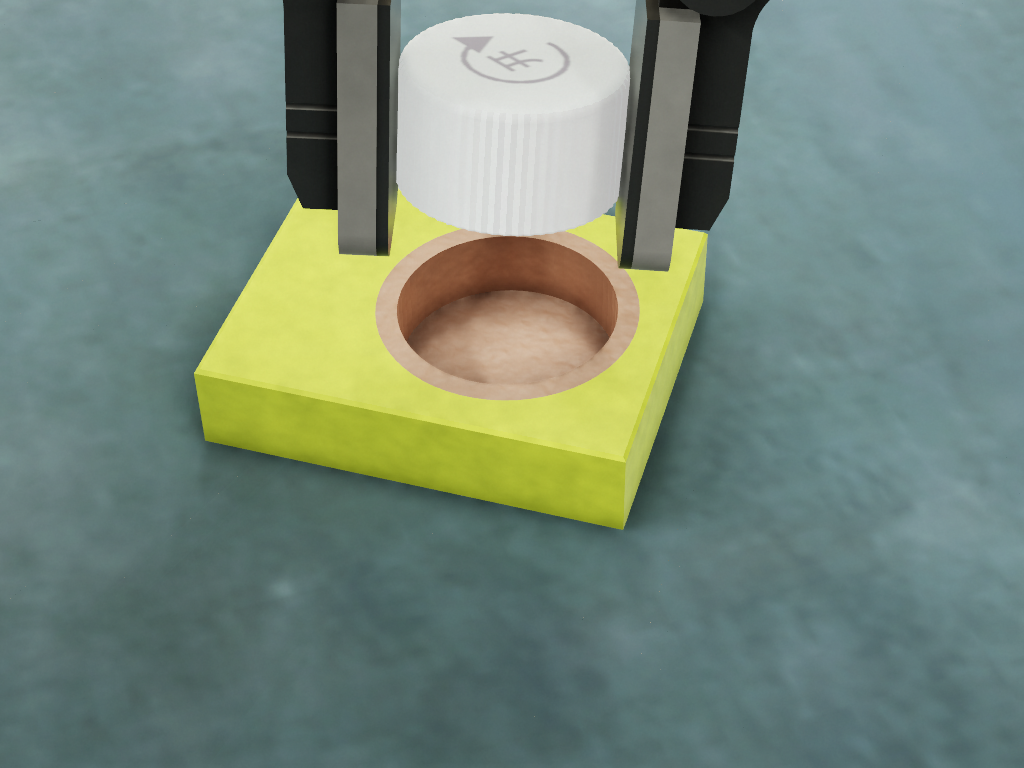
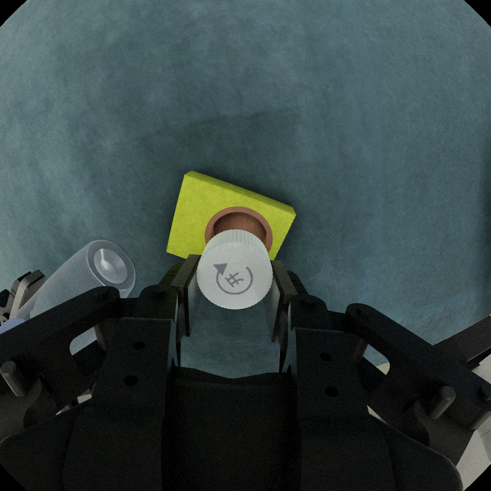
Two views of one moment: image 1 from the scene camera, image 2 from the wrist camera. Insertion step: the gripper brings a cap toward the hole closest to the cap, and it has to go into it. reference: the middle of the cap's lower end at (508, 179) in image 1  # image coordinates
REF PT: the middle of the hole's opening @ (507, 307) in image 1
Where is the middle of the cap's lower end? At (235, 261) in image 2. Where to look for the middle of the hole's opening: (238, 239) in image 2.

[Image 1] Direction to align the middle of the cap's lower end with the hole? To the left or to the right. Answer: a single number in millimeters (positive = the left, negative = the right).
0.5
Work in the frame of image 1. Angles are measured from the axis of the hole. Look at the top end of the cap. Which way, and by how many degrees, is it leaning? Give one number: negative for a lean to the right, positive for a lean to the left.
-4°
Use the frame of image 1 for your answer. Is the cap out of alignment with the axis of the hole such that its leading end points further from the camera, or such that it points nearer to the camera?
Nearer
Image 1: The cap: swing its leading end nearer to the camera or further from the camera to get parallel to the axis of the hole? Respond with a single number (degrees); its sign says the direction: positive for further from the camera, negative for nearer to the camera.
9
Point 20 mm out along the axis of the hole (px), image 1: (505, 202)
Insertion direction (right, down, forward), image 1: [0.01, 0.72, 0.70]
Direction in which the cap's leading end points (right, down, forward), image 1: [-0.05, 0.82, 0.57]
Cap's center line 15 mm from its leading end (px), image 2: (234, 275)
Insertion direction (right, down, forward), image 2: [0.05, -0.46, 0.88]
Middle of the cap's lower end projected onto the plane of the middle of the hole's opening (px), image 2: (239, 239)
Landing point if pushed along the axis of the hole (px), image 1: (510, 307)
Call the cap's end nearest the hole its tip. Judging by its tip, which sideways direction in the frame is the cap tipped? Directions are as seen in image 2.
Left
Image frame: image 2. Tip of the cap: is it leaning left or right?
Left.
